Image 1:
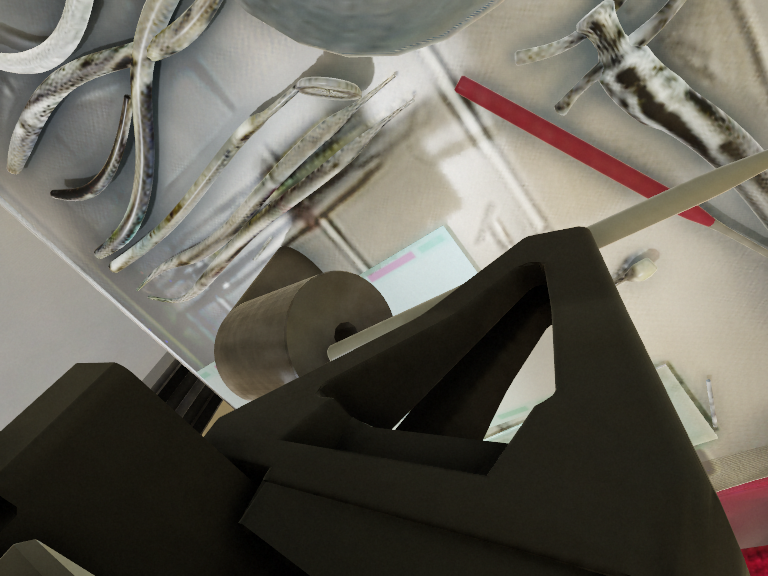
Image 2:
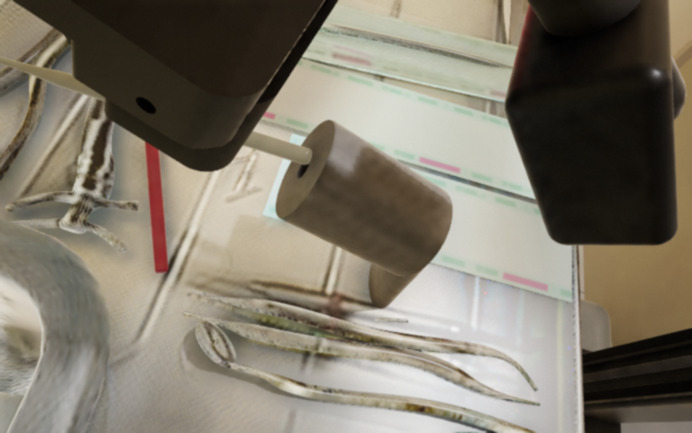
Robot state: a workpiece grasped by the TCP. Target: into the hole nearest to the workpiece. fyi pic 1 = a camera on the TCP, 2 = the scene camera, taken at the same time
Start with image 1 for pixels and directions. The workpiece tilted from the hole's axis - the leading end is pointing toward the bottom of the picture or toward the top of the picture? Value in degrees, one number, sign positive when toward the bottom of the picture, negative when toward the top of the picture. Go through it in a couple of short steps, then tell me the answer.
Leading end at (332, 356)
50 mm back along its center line: (516, 273)
If it were straight, that would be at (485, 337)
The difference has a component of 63.7 px toward the top of the picture
At about 4.99 px/mm, that's 63.7 / 4.99 = 12.8 mm
Its back end leans asin(12.8 / 50) = 15° that way, so its leading end points toward the bottom of the picture
Answer: 15
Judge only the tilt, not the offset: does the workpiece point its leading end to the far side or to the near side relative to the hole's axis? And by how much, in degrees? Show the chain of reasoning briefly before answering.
If it were straight, the workpiece would be seen about 33° from end-on
It's seen about 64° from end-on
Its back end leans 64 - 33 = 31° to the far side, so its leading end points to the near side
Answer: 31 degrees to the near side
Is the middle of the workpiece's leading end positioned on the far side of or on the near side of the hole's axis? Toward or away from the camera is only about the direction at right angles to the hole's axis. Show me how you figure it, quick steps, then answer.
Image 1: leading end at (332, 356), hole at (346, 336)
Image 2: leading end at (309, 157), hole at (303, 168)
Let g be the gap along the axis, d the offset away from image 1's camera, and s the offset downward in image 1
s ≈ 4.6 mm
In image 1 it looks -4.4 mm out along the axis: 0.57 g + 0.82 d - 0.03 s = -4.4
In image 2 it looks 0.0 mm out along the axis: 0.96 g + 0.28 d - 0.04 s = 0.0
Solving: g = 2.1 mm, d = -6.7 mm
Answer: Near side
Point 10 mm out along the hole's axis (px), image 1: (368, 332)
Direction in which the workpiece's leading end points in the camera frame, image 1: [-0.86, 0.42, 0.28]
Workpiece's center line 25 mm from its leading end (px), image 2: (236, 134)
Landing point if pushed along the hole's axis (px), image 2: (315, 160)
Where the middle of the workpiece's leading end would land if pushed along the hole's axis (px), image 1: (327, 356)
